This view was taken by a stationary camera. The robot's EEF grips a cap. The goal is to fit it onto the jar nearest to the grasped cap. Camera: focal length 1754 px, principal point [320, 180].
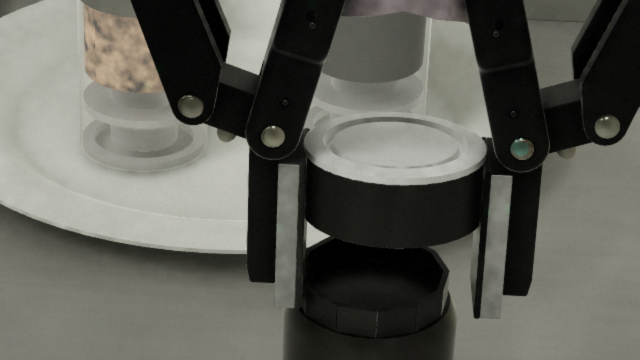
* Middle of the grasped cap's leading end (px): [391, 211]
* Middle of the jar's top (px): [372, 269]
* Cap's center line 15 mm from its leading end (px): [394, 150]
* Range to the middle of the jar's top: 40.8 cm
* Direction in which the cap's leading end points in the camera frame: [-0.03, 0.93, 0.38]
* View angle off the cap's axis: 67 degrees
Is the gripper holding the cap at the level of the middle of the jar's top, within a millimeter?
No
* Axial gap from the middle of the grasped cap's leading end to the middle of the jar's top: 16 mm
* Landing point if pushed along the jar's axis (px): [388, 270]
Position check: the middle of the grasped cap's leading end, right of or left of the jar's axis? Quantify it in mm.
Right, 4 mm
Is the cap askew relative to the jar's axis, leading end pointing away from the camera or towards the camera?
Towards
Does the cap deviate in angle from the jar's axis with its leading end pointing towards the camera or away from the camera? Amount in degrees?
Towards, 6 degrees
